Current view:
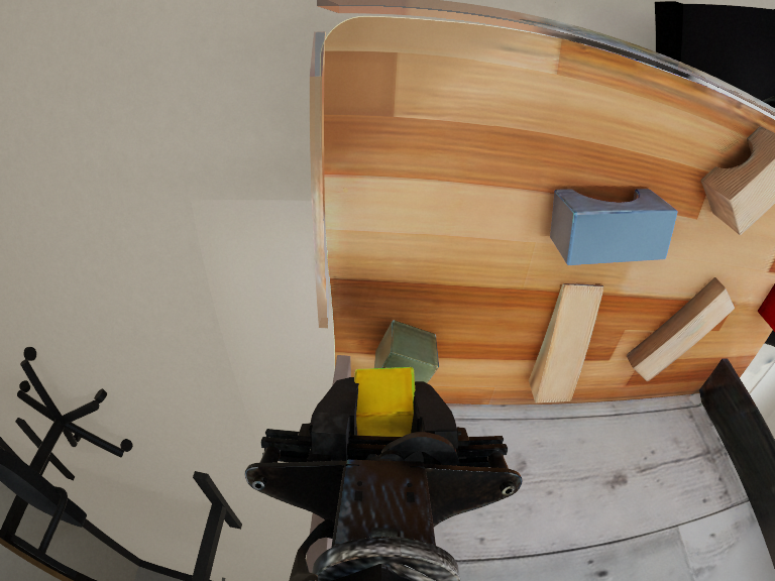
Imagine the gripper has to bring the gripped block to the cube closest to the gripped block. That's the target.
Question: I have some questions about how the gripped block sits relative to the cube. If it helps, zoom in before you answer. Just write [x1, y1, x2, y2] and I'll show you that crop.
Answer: [290, 270, 510, 490]
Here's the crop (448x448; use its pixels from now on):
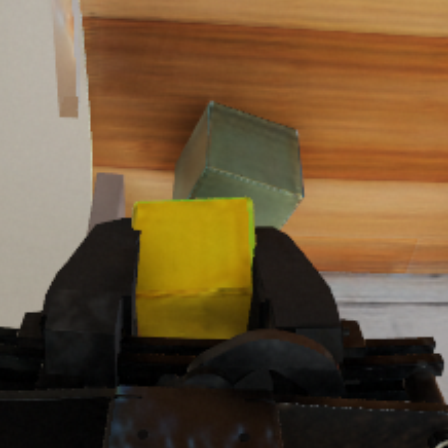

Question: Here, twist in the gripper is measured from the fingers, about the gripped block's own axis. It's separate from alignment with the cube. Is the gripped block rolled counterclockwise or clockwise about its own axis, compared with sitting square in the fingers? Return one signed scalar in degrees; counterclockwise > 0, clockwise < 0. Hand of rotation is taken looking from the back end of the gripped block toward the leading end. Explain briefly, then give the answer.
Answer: Across its leading end, its midline runs from (139, 237) to (253, 232)
Square in the fingers, that would run from (139, 233) to (253, 236)
So it's rolled about 6° counterclockwise
Final answer: 6

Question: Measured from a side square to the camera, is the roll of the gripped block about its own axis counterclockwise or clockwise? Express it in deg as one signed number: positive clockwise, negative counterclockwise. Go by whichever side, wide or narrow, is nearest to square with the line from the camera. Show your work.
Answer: Across its leading end, its midline runs from (139, 237) to (253, 232)
Square to the camera, that would run from (139, 234) to (253, 235)
So it's rolled about 4° counterclockwise
Final answer: -4

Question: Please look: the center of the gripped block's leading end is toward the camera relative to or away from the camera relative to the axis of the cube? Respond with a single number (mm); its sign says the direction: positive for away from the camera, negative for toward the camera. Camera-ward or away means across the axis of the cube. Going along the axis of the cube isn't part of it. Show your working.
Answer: Leading end at (196, 235), cube at (235, 215)
Gap along the axis ≈ 21.6 mm
Pushed straight on, it lands at (198, 175)
Its miss has a component of 40.4 px toward the camera
Scale that way ≈ 2.45 px/mm
Offset = 40.4 / 2.45 = 16.5 mm
Final answer: -16.5

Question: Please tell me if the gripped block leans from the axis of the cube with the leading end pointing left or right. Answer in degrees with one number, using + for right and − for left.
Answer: -1

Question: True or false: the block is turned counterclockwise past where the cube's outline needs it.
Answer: True

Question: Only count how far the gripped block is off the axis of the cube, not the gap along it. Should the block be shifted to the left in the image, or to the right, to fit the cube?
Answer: It should be shifted to the right.

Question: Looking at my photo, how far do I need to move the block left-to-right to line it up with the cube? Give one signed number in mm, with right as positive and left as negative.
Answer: +10.4 mm
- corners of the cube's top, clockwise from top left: (206, 167), (306, 197), (260, 258), (167, 232)
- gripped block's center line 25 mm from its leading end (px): (195, 316)
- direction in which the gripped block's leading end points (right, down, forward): [0.01, -0.59, 0.81]
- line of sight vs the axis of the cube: 48°
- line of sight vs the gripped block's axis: 50°
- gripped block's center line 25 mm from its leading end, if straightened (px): (193, 316)
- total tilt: 1°
